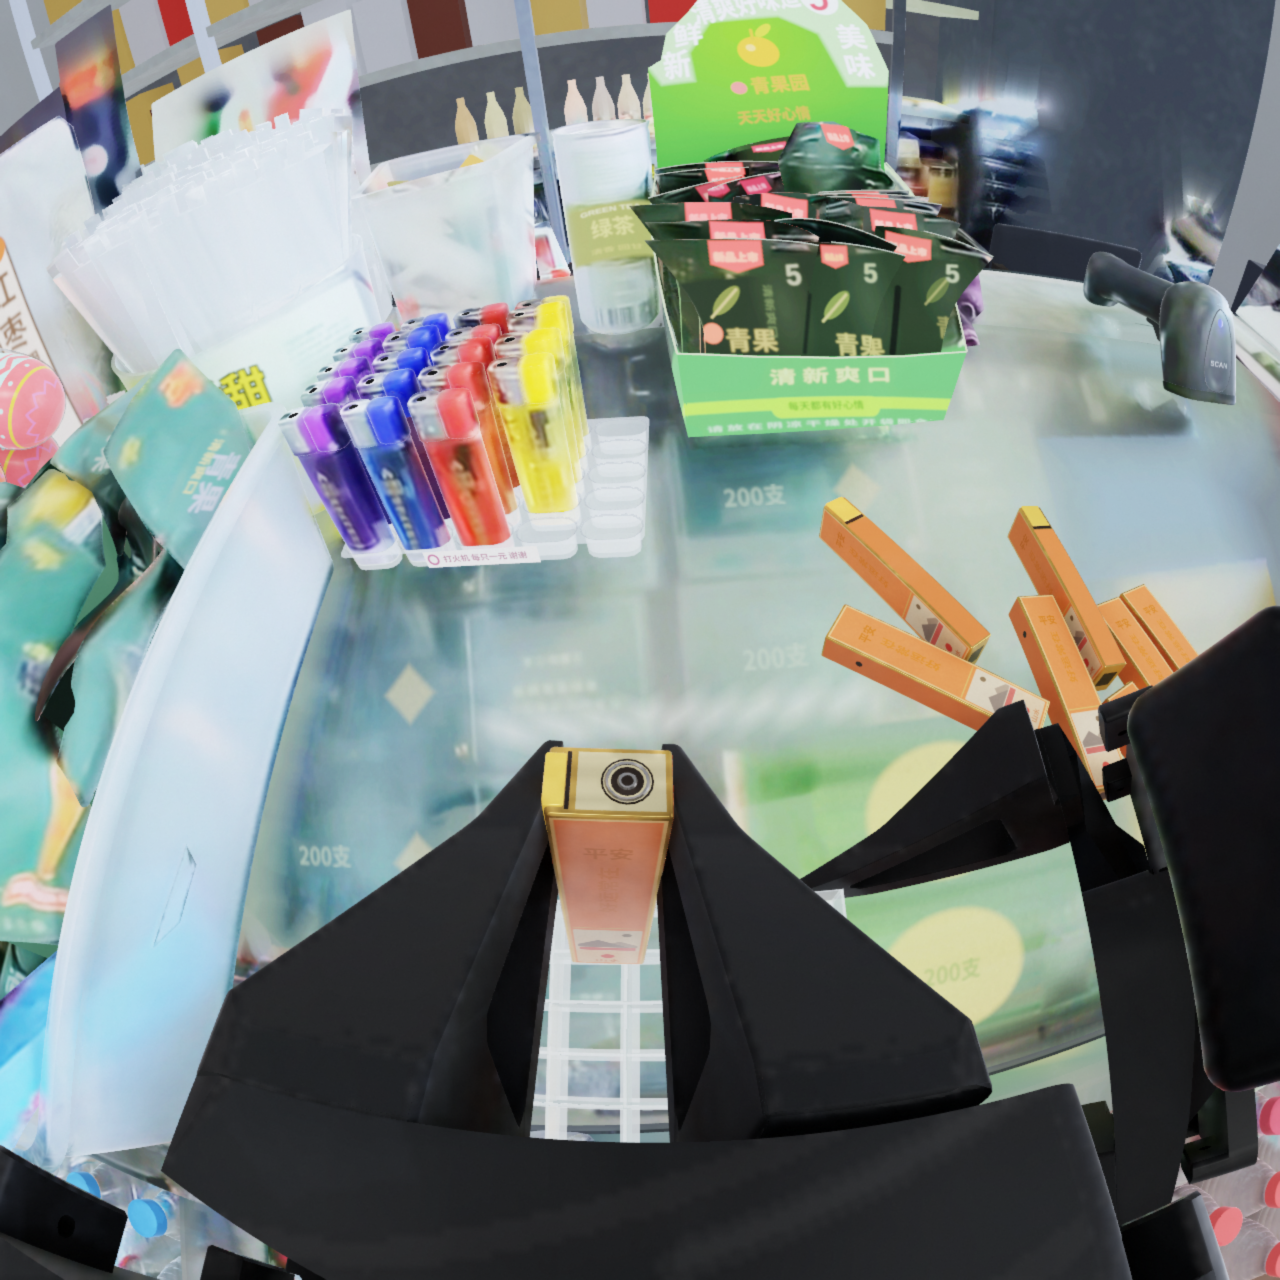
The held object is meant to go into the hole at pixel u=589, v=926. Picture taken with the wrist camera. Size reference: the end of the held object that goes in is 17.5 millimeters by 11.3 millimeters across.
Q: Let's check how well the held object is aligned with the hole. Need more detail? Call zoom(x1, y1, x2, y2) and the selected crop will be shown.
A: zoom(520, 850, 730, 1060)
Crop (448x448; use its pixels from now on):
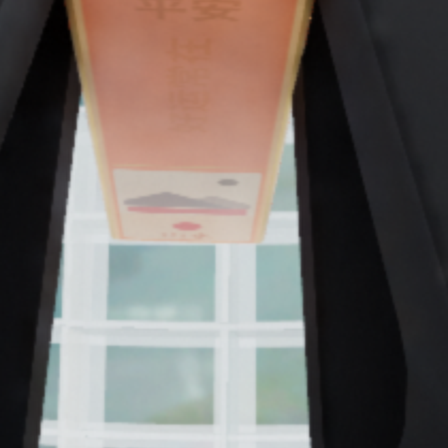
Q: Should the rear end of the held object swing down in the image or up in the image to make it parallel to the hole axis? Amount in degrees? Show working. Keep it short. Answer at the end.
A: Bottom at (188, 197)
50 mm back along its center line: (189, 36)
If it were straight, that would be at (111, 90)
The difference has a component of 56.1 px up in the image
At about 11.46 px/mm, that's 56.1 / 11.46 = 4.9 mm
Its rear end leans asin(4.9 / 50) = 6° that way, so its bottom points down in the image
Final answer: down, 6°
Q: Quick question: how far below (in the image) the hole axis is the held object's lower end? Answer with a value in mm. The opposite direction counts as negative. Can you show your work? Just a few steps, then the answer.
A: Bottom at (188, 197), hole at (147, 163)
Gap along the axis ≈ 11.7 mm
Pushed straight in, it lands at (200, 214)
Its miss has a component of 50.9 px down in the image
Scale that way ≈ 7.73 px/mm
Offset = 50.9 / 7.73 = 6.6 mm
Final answer: 6.6
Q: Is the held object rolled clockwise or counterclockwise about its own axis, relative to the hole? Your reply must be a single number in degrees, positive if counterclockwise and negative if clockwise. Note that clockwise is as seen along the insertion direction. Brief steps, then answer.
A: Across its bottom, its midline runs from (111, 194) to (264, 199)
Matched to the hole, that would run from (111, 196) to (264, 197)
So it's rolled about 1° clockwise
Final answer: -1
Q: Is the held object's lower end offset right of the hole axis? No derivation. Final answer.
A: yes
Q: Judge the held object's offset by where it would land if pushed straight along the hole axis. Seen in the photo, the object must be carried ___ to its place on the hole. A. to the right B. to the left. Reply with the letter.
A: B
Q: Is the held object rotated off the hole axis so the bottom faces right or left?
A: left
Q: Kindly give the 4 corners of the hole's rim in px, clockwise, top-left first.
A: (77, 114), (220, 112), (221, 211), (74, 212)
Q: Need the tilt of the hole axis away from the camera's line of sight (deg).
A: 15°
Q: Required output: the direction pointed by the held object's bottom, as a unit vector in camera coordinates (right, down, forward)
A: [-0.04, 0.67, 0.74]
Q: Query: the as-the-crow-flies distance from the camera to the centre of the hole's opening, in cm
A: 17.9 cm
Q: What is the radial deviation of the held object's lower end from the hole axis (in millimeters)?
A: 9.3 mm
